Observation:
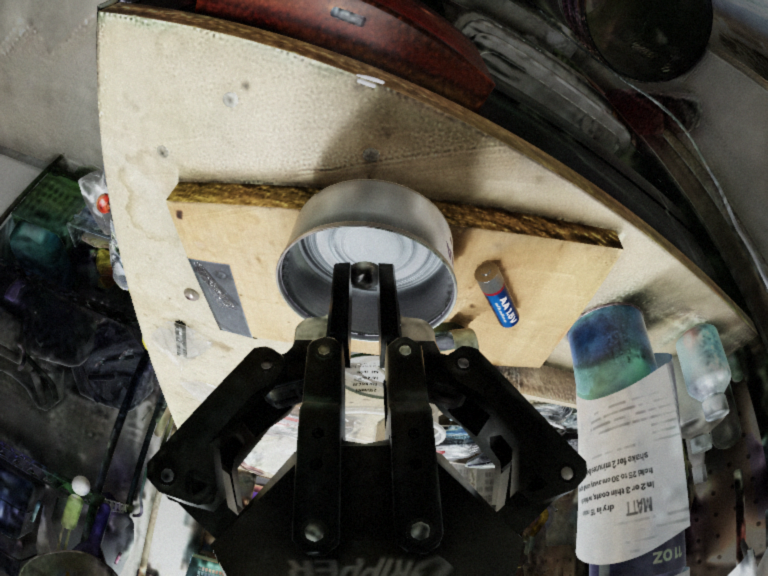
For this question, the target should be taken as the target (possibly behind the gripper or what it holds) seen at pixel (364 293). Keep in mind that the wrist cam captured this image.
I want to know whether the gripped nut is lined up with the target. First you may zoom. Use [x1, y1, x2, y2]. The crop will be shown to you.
[180, 60, 610, 490]
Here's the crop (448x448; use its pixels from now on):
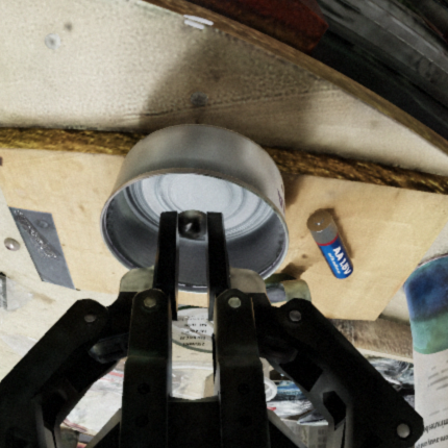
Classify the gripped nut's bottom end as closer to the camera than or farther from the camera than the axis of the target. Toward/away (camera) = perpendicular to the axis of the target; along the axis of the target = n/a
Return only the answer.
Closer
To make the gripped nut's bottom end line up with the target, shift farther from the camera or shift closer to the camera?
Farther
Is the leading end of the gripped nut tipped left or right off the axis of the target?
Left
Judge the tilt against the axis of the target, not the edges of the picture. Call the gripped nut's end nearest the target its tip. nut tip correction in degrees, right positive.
6
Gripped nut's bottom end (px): [192, 221]
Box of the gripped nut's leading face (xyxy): [173, 209, 211, 233]
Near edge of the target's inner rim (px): [203, 175]
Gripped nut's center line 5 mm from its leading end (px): [192, 231]
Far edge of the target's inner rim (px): [185, 289]
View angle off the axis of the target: 53°
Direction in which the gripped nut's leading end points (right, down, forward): [-0.03, -0.77, 0.64]
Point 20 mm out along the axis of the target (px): [187, 280]
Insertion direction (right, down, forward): [0.09, -0.78, 0.62]
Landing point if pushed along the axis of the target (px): [193, 212]
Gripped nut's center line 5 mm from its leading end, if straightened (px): [190, 231]
